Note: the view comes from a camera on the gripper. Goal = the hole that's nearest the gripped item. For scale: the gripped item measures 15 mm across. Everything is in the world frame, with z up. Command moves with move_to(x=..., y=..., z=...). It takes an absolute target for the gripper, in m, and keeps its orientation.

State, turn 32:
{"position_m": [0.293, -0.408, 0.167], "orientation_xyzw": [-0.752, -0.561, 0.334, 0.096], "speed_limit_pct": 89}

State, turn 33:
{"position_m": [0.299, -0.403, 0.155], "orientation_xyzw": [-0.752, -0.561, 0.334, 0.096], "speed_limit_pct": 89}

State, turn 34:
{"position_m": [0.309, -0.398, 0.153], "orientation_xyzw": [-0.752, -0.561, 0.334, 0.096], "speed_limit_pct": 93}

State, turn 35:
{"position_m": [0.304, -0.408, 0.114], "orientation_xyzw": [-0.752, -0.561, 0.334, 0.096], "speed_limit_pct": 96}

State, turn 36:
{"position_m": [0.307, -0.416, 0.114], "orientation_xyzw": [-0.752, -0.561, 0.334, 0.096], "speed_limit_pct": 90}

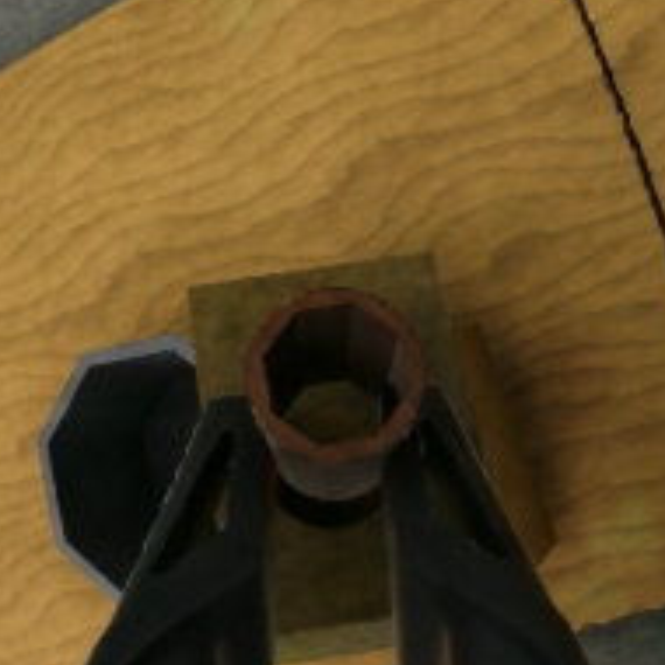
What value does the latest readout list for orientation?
[-0.752, -0.561, 0.334, 0.096]

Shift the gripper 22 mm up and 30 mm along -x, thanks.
move_to(x=0.277, y=-0.416, z=0.136)

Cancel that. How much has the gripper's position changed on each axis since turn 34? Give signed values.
[-0.002, -0.018, -0.039]
